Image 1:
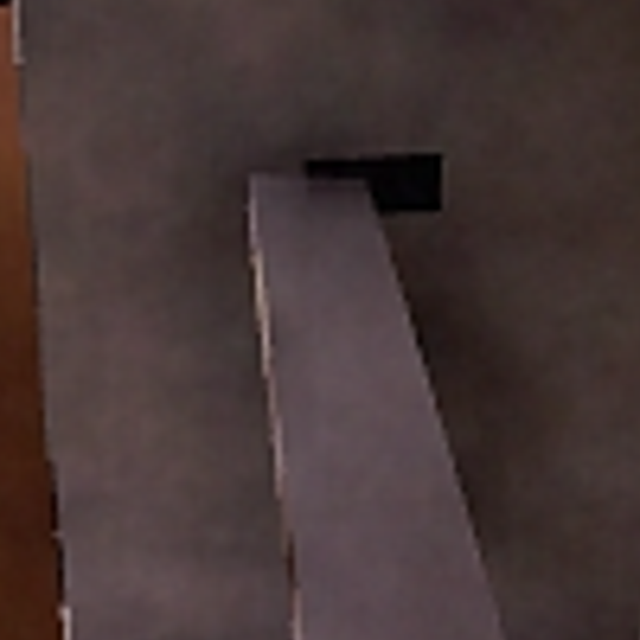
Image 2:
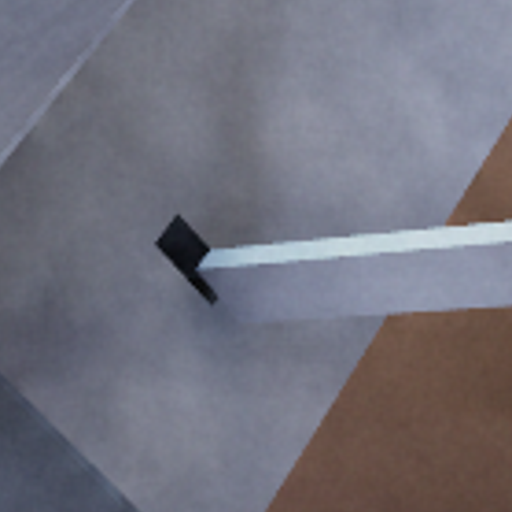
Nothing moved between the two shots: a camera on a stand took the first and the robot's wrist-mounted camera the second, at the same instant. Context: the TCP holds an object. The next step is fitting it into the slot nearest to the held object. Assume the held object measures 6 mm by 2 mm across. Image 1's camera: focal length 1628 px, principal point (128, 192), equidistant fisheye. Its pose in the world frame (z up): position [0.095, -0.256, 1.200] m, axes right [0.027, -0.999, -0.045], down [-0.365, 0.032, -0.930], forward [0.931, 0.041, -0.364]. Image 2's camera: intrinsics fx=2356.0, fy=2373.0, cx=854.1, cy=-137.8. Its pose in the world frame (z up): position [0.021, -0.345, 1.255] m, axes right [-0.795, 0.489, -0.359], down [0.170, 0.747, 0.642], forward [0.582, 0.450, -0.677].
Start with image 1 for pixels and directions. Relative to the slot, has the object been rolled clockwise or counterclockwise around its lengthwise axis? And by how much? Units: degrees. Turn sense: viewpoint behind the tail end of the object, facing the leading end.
3° clockwise
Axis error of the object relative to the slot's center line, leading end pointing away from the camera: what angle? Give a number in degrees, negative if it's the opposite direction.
1
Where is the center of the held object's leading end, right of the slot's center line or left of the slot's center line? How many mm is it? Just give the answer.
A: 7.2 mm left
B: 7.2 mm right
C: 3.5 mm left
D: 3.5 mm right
C
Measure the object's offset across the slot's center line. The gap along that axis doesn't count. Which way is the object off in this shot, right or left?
It's off to the left.
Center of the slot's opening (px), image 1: (373, 185)
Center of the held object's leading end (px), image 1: (307, 194)
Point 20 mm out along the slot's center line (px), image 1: (426, 364)
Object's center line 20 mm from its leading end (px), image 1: (342, 368)
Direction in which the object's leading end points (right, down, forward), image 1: [0.03, -0.35, 0.94]
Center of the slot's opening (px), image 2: (195, 260)
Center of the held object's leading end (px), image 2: (225, 287)
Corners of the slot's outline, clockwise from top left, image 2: (177, 212), (234, 275), (212, 306), (154, 244)
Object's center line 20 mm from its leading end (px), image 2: (398, 273)
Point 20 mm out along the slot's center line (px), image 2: (370, 240)
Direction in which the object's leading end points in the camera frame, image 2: [-0.79, 0.16, 0.59]
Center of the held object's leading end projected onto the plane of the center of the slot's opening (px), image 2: (224, 287)
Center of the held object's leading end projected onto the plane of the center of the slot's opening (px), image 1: (306, 193)
